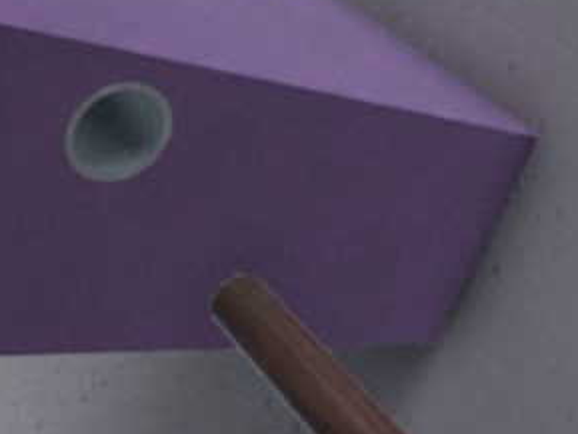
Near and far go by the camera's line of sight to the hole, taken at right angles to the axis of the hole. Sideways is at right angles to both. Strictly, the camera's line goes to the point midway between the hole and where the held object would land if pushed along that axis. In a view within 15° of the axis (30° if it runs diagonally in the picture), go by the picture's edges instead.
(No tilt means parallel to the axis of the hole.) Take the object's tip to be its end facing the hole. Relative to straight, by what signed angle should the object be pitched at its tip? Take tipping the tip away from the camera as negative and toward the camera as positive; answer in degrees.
-14°

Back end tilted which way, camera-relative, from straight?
Away from the camera.

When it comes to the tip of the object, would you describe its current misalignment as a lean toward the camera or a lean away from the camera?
Toward

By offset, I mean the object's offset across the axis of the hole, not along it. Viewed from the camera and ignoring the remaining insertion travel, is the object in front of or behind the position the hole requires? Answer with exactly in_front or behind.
behind

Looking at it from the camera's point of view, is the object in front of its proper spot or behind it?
behind

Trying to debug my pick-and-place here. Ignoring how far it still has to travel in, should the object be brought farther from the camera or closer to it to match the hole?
Closer

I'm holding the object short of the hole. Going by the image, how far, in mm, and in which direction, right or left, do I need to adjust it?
2.1 mm, right
